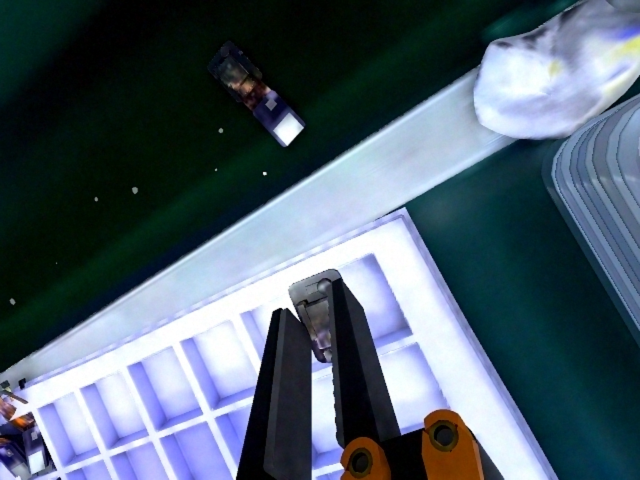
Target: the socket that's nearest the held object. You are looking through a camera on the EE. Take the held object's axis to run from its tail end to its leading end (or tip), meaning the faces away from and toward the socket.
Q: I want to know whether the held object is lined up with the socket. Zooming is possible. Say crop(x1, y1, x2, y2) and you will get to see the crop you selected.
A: crop(200, 110, 490, 400)
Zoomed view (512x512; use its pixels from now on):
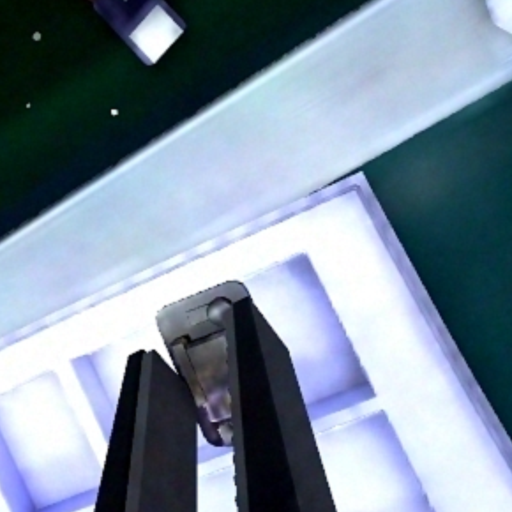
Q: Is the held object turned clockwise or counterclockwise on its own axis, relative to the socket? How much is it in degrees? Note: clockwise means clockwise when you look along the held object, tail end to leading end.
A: clockwise, 4°
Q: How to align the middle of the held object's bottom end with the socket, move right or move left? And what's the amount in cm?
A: right, 0.57 cm
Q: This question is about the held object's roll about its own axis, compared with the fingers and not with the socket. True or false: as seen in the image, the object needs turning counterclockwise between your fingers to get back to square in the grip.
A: True
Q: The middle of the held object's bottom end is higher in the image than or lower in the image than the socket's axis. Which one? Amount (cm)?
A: higher, 1.11 cm
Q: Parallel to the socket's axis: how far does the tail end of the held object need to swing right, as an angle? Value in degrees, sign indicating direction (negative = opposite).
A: -1
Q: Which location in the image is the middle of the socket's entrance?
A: (278, 348)
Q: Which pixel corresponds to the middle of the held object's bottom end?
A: (226, 363)
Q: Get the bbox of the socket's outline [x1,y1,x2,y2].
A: [186, 248, 377, 443]
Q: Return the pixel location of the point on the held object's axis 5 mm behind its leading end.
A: (221, 370)
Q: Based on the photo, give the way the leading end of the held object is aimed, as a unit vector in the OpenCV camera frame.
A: [0.23, -0.10, 0.97]
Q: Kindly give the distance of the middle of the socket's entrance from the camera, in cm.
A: 21.0 cm
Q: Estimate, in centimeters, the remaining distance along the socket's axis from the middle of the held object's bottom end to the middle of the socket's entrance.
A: 5.57 cm
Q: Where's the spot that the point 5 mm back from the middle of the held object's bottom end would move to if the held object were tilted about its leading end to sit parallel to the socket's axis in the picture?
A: (221, 369)
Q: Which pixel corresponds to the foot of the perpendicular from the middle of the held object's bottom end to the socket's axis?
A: (247, 407)
